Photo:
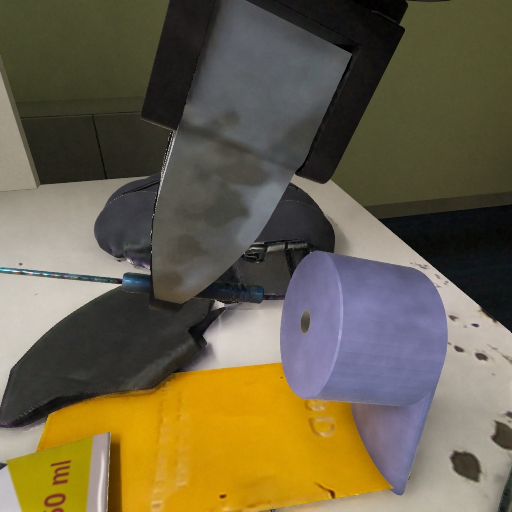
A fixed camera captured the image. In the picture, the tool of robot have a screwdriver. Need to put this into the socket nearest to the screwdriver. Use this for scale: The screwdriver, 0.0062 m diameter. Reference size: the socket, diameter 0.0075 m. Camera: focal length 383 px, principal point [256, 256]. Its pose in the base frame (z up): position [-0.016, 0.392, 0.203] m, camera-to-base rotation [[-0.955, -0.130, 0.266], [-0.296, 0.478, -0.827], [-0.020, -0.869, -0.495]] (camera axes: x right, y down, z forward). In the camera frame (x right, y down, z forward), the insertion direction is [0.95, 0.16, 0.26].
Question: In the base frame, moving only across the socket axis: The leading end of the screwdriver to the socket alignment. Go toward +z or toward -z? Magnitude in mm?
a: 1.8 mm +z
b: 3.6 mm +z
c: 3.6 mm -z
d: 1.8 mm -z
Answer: c

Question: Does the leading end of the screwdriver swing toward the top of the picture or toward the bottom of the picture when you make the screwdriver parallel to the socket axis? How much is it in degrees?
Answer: Down, 3 degrees

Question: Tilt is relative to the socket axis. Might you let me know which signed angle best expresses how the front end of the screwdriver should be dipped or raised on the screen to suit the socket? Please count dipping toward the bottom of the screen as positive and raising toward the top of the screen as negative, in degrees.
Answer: +3°

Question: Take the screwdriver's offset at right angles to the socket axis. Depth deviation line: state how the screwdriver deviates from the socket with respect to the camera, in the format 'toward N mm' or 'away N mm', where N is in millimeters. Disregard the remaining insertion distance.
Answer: away 3.6 mm

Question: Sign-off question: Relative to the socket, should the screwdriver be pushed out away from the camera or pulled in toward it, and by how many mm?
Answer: In toward the camera, 3.6 mm

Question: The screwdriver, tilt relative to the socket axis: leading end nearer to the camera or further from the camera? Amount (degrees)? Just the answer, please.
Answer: Nearer, 1 degree

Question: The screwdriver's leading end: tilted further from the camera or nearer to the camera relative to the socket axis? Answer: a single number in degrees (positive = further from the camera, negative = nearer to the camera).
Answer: -1

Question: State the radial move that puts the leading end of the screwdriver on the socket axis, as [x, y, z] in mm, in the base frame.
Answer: [-2.0, 6.7, -3.6]

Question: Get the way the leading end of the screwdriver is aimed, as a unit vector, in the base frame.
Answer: [-0.87, -0.43, -0.24]

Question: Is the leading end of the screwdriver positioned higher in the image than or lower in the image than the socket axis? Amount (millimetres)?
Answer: Higher, 7.0 mm

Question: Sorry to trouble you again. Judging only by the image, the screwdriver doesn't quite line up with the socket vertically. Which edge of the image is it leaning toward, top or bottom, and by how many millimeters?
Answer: Top, 7.0 mm
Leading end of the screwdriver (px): [261, 294]
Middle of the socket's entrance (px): [305, 321]
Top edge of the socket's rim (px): [306, 310]
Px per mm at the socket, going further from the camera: 1.2
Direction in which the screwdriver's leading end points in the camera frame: [0.96, 0.12, 0.25]
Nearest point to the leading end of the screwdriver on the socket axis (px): [262, 316]
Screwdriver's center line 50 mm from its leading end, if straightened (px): [106, 272]
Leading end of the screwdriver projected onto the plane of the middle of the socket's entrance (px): [303, 300]
